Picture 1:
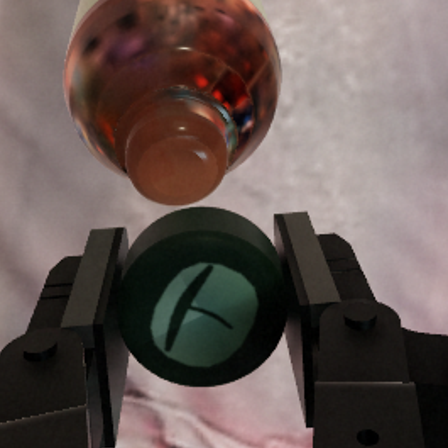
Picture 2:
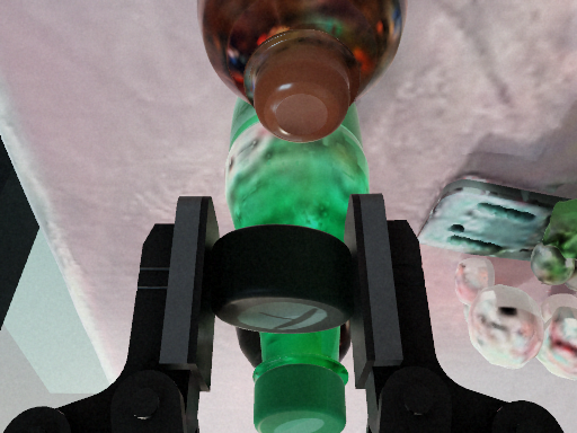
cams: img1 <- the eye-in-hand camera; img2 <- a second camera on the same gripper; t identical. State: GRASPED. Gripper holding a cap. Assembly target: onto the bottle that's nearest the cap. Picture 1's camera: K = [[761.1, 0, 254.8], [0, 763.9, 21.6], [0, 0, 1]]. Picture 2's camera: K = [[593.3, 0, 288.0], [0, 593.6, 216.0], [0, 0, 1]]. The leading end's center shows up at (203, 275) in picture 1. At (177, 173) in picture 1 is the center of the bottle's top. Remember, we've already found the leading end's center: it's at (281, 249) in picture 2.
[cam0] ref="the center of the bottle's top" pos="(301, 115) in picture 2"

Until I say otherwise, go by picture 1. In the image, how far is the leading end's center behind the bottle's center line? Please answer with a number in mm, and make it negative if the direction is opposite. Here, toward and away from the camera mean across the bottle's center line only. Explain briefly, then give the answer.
Picture 1: leading end at (203, 275), bottle at (177, 173)
Picture 2: leading end at (281, 249), bottle at (301, 115)
Let g be the gap along the axis, d the offset away from picture 1's camera, and s the offset to the right in picture 1
s ≈ 4.7 mm
In picture 1 it looks 19.9 mm out along the axis: 0.56 g + 0.83 d - 0.02 s = 19.9
In picture 2 it looks 29.4 mm out along the axis: 0.62 g - 0.78 d - 0.04 s = 29.4
Solving: g = 42.2 mm, d = -4.4 mm
So: -4.4

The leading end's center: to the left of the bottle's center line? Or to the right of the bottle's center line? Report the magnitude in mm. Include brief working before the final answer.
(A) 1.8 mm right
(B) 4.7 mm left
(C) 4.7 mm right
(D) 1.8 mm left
Leading end at (203, 275), bottle at (177, 173)
Gap along the axis ≈ 42.1 mm
Pushed straight on, it lands at (195, 156)
Its miss has a component of 18.9 px to the right
Scale that way ≈ 4.06 px/mm
Offset = 18.9 / 4.06 = 4.7 mm
So: C

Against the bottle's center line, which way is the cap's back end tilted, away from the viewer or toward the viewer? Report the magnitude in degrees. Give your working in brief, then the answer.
If it were straight, the cap would be seen about 41° from end-on
It's seen about 26° from end-on
Its back end leans 41 - 26 = 15° toward the viewer, so its leading end points away from the viewer
So: 15° toward

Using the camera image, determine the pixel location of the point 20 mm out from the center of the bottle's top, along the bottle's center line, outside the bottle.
(179, 224)

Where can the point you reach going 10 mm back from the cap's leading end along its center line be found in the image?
(204, 300)

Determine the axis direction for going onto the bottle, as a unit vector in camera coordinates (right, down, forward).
[-0.11, -0.39, 0.91]

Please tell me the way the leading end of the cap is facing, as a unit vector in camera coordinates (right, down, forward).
[-0.09, -0.13, 0.99]

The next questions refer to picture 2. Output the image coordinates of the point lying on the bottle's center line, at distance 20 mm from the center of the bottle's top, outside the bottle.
(302, 167)

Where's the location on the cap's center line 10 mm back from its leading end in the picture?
(281, 292)

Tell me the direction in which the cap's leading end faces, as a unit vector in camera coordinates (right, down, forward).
[0.00, -0.90, 0.44]

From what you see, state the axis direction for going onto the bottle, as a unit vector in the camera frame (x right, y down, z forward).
[0.01, -0.74, 0.67]

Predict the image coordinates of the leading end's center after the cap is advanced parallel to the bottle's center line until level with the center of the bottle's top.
(283, 127)

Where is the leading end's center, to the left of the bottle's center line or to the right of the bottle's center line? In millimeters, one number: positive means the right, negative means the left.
-4.8

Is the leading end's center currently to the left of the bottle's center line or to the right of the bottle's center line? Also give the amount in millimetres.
4.8 mm left

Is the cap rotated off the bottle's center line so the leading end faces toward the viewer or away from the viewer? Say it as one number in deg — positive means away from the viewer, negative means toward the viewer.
-16

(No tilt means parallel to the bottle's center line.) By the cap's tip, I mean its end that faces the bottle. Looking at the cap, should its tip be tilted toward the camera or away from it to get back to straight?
away
